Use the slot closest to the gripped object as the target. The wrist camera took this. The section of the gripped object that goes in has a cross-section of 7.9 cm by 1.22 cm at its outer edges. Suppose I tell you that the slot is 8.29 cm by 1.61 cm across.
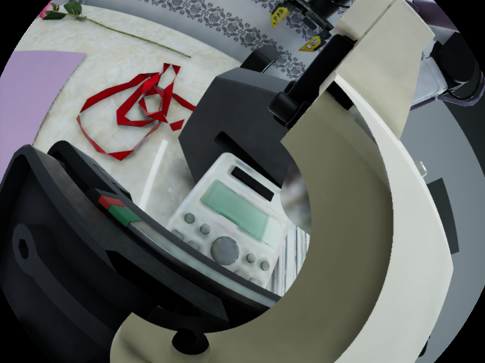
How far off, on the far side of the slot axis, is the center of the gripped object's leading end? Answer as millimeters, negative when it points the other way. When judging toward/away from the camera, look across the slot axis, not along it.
5.6

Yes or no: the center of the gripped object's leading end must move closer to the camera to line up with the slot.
Yes

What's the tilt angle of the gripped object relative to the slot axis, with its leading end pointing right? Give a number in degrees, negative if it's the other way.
1

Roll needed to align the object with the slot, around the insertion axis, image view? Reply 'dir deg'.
cw 11

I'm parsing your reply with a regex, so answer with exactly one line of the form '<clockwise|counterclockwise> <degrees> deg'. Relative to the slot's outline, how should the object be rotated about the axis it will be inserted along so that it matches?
clockwise 11 deg

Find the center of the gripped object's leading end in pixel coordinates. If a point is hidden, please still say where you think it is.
[260, 178]

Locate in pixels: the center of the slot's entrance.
[253, 168]

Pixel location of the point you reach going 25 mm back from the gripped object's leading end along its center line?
[249, 199]

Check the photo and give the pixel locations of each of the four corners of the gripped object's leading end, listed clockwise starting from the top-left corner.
[229, 150], [295, 199], [288, 203], [224, 158]

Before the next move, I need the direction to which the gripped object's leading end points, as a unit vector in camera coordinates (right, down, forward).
[0.42, -0.67, 0.61]

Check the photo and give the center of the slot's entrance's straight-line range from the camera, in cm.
15.6 cm

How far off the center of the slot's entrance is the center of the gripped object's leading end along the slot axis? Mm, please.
1.2 mm

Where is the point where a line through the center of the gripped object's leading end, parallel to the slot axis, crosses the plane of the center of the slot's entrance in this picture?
[261, 177]
